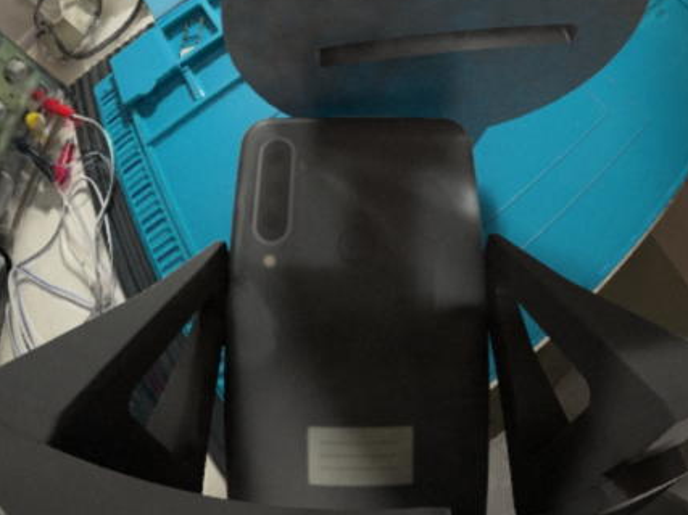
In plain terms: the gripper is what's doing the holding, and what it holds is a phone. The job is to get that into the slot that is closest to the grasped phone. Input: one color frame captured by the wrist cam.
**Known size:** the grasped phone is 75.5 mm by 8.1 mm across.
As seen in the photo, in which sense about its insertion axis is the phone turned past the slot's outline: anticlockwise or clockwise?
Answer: clockwise

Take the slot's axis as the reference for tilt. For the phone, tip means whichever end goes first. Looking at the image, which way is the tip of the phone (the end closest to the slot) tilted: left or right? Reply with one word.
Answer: right

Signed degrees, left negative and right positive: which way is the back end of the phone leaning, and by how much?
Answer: -4.6°

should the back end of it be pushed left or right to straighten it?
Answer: right

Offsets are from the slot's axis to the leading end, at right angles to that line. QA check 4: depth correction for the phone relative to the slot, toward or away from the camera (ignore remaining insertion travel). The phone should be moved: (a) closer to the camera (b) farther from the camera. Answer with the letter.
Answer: a

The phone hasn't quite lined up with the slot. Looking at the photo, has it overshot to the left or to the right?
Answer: It has overshot to the left.

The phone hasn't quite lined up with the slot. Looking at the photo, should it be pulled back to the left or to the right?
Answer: It should be pulled back to the right.
